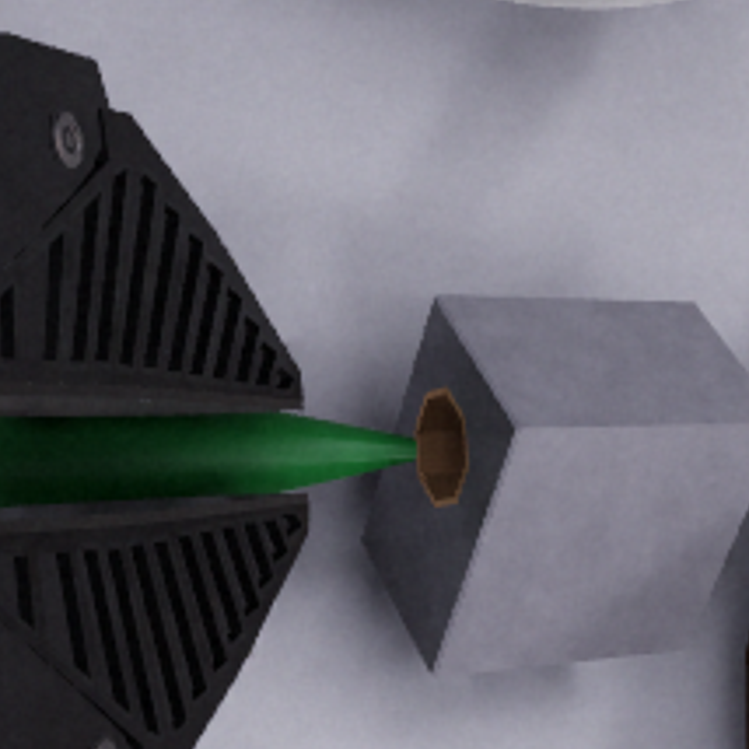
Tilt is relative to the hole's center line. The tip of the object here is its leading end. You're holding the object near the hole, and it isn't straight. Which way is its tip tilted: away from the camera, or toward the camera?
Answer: toward
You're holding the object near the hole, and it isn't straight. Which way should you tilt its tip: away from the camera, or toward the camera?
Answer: away
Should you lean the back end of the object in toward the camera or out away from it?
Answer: toward
